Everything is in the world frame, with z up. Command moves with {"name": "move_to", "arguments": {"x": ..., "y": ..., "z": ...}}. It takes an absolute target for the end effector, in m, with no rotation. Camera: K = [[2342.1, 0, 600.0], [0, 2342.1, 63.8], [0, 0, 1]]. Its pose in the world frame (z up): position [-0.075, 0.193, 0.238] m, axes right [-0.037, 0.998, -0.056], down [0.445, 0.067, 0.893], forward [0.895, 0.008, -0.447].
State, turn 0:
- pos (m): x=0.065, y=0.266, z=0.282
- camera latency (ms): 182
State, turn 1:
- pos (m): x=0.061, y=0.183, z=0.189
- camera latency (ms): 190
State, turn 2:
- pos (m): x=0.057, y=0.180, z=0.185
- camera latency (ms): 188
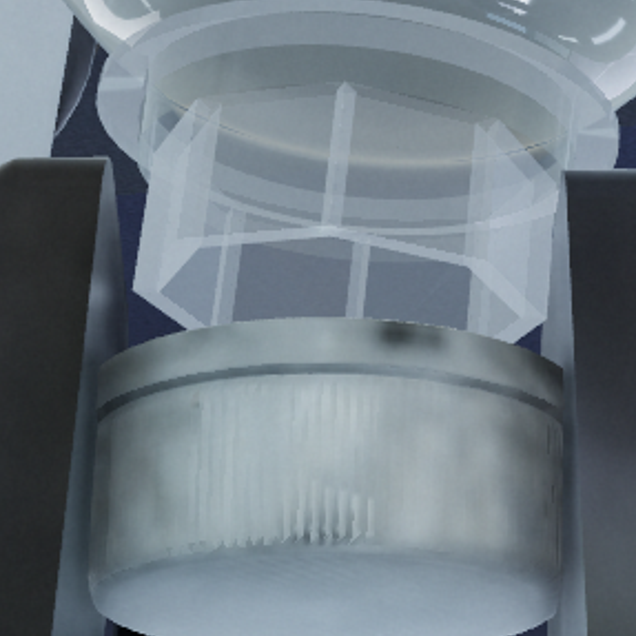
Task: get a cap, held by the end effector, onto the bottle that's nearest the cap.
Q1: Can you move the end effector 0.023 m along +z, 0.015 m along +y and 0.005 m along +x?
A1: {"name": "move_to", "arguments": {"x": 0.062, "y": 0.195, "z": 0.208}}
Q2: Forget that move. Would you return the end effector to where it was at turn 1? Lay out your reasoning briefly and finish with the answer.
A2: Now at x=0.057, y=0.180, z=0.185
Move by x=0.004, y=0.003, z=0.004
x: 0.057 + 0.004 = 0.061
y: 0.180 + 0.003 = 0.183
z: 0.185 + 0.004 = 0.189
Answer: {"name": "move_to", "arguments": {"x": 0.061, "y": 0.183, "z": 0.189}}
